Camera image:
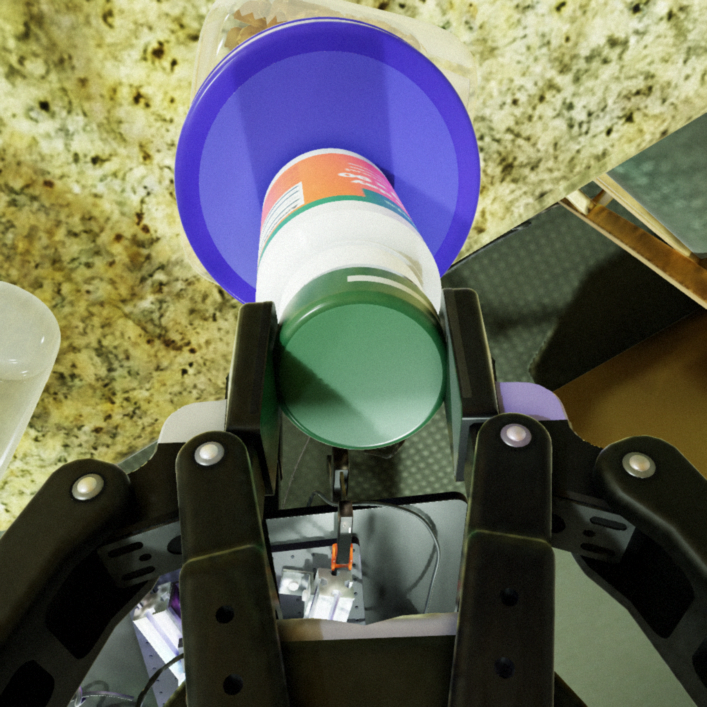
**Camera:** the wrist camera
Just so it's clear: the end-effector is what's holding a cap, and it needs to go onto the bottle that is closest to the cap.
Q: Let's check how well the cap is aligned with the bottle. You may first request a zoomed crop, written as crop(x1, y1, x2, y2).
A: crop(210, 180, 470, 440)
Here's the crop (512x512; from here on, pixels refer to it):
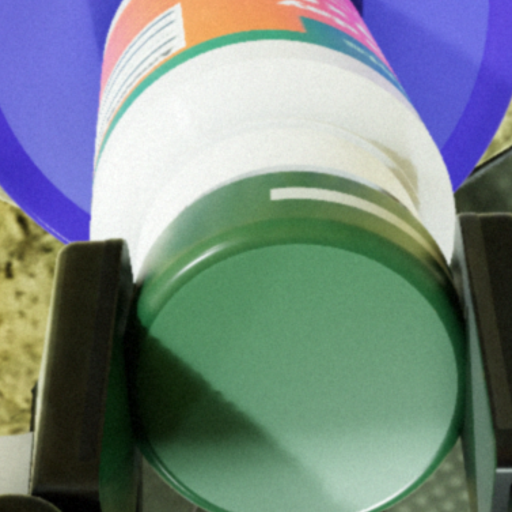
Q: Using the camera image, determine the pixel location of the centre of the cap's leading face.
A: [294, 326]
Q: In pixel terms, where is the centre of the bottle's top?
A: [291, 310]
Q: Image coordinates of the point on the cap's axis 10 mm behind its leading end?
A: [296, 367]
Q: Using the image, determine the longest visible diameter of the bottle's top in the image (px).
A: 311
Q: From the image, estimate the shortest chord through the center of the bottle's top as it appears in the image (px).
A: 275
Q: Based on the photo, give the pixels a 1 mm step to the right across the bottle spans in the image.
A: 8.2
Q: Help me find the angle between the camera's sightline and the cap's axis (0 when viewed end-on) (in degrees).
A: 27.3
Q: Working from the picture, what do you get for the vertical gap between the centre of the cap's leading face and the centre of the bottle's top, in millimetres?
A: 7.6
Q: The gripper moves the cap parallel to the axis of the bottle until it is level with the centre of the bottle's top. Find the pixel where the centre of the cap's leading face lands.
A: [287, 297]
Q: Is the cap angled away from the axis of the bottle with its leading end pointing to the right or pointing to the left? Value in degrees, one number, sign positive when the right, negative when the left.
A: 4.8
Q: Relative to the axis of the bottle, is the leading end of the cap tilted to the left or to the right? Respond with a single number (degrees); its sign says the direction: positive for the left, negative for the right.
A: -4.8
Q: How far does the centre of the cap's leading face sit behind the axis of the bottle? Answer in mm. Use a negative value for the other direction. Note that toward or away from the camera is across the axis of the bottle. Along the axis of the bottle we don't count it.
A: -1.9
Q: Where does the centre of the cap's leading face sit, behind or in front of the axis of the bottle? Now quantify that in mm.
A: 1.9 mm in front
